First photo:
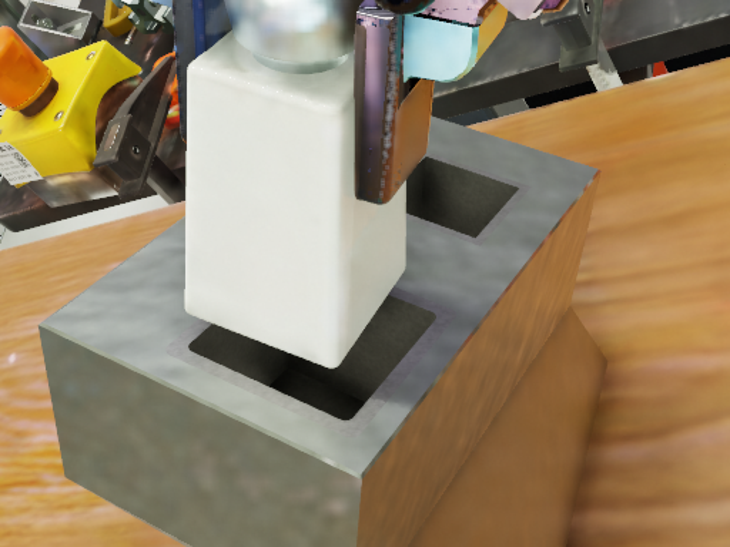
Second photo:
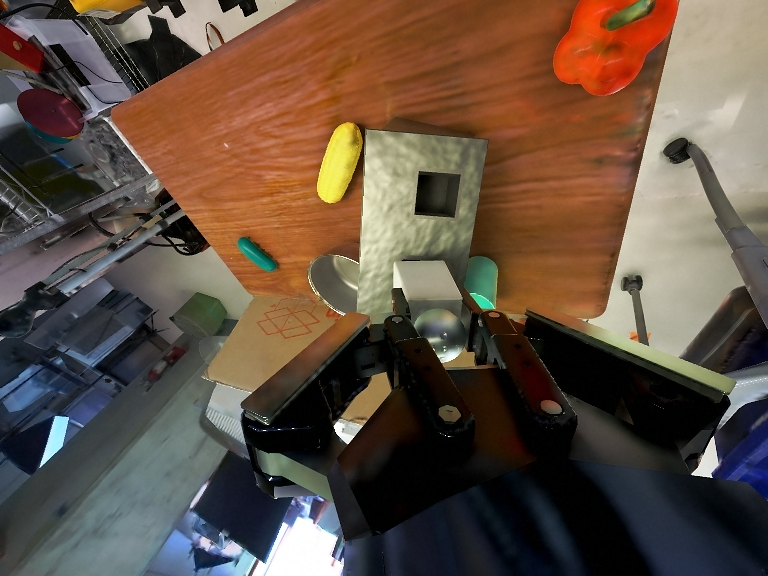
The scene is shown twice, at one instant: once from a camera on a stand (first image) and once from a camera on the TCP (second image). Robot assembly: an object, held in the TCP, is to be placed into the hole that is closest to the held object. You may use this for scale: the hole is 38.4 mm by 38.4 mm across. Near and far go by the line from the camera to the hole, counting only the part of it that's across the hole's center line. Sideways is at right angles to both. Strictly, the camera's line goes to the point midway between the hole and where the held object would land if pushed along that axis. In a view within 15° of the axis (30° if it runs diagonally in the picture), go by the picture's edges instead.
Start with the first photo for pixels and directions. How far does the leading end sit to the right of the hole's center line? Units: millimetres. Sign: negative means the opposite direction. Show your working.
Leading end at x=298, y=290, hole at x=315, y=331
Gap along the axis ≈ 5.7 mm
Pushed straight in, it lands at x=298, y=311
Its miss has a component of 18.5 px to the left
Scale that way ≈ 4.76 px/mm
Offset = 18.5 / 4.76 = 3.9 mm
Final answer: -3.9
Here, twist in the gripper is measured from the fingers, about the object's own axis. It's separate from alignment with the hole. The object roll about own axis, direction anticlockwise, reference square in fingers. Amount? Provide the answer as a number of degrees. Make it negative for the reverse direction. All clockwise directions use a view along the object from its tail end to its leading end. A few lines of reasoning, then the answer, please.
Across its leading end, its midline runs from x=226, y=264 to x=373, y=317
Square in the fingers, that would run from x=226, y=265 to x=374, y=316
So it's rolled about 1° clockwise
Final answer: -1
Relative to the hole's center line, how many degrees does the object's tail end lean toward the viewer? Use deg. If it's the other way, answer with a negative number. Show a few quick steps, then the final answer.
Leading end at x=298, y=290
50 mm back along its center line: x=300, y=82
If it were straight, that would be at x=303, y=72
The difference has a component of 9.8 px toward the viewer
At about 2.53 px/mm, that's 9.8 / 2.53 = 3.9 mm
Its tail end leans asin(3.9 / 50) = 4° that way, so its leading end points away from the viewer
Final answer: 4
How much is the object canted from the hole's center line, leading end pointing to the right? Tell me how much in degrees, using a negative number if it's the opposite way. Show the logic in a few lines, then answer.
Leading end at x=298, y=290
50 mm back along its center line: x=300, y=82
If it were straight, that would be at x=303, y=72
The difference has a component of 3.0 px to the left
At about 5.62 px/mm, that's 3.0 / 5.62 = 0.5 mm
Its tail end leans asin(0.5 / 50) = 1° that way, so its leading end points to the right
Final answer: 1
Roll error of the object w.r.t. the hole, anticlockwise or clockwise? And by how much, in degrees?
5° anticlockwise
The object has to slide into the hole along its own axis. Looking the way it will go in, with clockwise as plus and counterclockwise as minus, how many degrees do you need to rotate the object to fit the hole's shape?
+5°
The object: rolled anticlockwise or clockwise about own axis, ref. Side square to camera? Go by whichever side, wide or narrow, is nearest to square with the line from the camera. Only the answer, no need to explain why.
clockwise
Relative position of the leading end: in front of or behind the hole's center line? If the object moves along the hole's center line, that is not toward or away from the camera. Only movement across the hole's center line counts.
behind
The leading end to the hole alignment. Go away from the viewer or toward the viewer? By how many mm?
6.3 mm toward
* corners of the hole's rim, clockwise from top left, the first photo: x=184, y=348, x=289, y=255, x=439, y=314, x=348, y=423
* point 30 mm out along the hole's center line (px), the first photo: x=320, y=211
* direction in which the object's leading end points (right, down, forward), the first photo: [-0.05, 0.75, 0.66]
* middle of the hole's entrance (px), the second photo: x=425, y=287
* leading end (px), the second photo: x=418, y=284
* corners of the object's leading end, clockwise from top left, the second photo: x=393, y=260, x=444, y=260, x=441, y=306, x=393, y=307
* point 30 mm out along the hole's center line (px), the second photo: x=432, y=301
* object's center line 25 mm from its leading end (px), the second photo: x=424, y=299
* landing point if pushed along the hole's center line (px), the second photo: x=417, y=281
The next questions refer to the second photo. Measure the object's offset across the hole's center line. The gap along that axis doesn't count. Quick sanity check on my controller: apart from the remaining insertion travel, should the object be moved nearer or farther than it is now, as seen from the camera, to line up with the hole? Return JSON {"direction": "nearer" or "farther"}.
{"direction": "farther"}
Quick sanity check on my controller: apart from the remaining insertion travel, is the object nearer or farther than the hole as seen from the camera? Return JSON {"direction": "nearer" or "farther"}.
{"direction": "nearer"}
